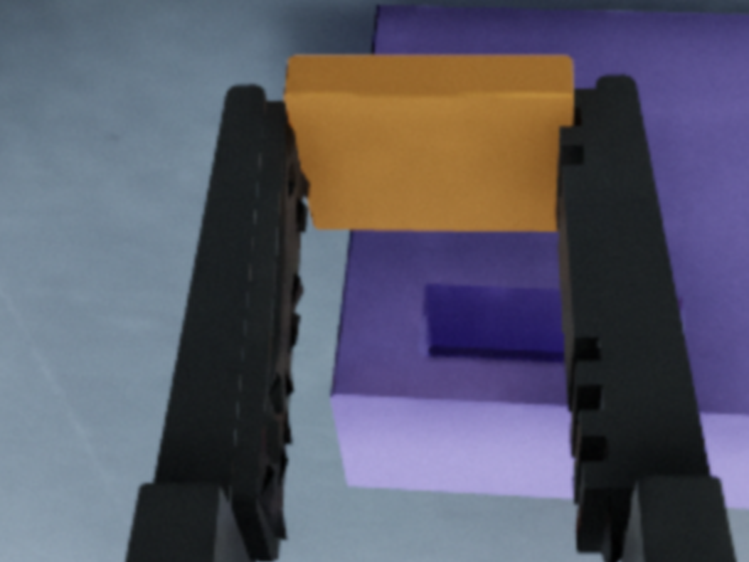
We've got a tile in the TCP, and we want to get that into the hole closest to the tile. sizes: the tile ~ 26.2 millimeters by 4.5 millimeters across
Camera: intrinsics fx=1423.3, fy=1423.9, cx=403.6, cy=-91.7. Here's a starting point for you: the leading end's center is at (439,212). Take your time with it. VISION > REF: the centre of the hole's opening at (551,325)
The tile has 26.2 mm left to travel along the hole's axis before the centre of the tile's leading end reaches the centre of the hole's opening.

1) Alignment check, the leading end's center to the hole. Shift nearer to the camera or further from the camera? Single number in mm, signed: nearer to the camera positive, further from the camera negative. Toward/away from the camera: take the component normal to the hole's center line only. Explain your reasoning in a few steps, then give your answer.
Leading end at (439,212), hole at (551,325)
Gap along the axis ≈ 26.2 mm
Pushed straight in, it lands at (447,333)
Its miss has a component of 9.5 px nearer to the camera
Scale that way ≈ 7.83 px/mm
Offset = 9.5 / 7.83 = 1.2 mm
So: -1.2
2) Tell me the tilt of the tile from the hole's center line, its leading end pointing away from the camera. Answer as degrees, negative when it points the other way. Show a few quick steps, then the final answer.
Leading end at (439,212)
20 mm back along its center line: (431,110)
If it were straight, that would be at (431,97)
The difference has a component of 13.1 px nearer to the camera
At about 8.63 px/mm, that's 13.1 / 8.63 = 1.5 mm
Its tail end leans asin(1.5 / 20) = 4° that way, so its leading end points further from the camera
So: 4
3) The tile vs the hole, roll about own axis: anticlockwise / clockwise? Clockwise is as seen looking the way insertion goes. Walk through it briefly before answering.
Across its leading end, its midline runs from (314,211) to (565,213)
Matched to the hole, that would run from (315,207) to (565,217)
So it's rolled about 2° anticlockwise
So: Anticlockwise
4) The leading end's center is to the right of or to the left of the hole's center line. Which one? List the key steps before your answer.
Leading end at (439,212), hole at (551,325)
Gap along the axis ≈ 26.2 mm
Pushed straight in, it lands at (447,333)
Its miss has a component of 104.6 px to the left
Scale that way ≈ 8.5 px/mm
Offset = 104.6 / 8.5 = 12.3 mm
So: Left
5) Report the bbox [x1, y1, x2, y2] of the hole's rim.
[417, 283, 687, 368]
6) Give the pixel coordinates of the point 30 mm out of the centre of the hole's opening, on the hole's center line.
(557,182)
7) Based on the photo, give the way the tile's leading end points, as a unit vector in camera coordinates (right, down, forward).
[0.06, 0.64, 0.77]
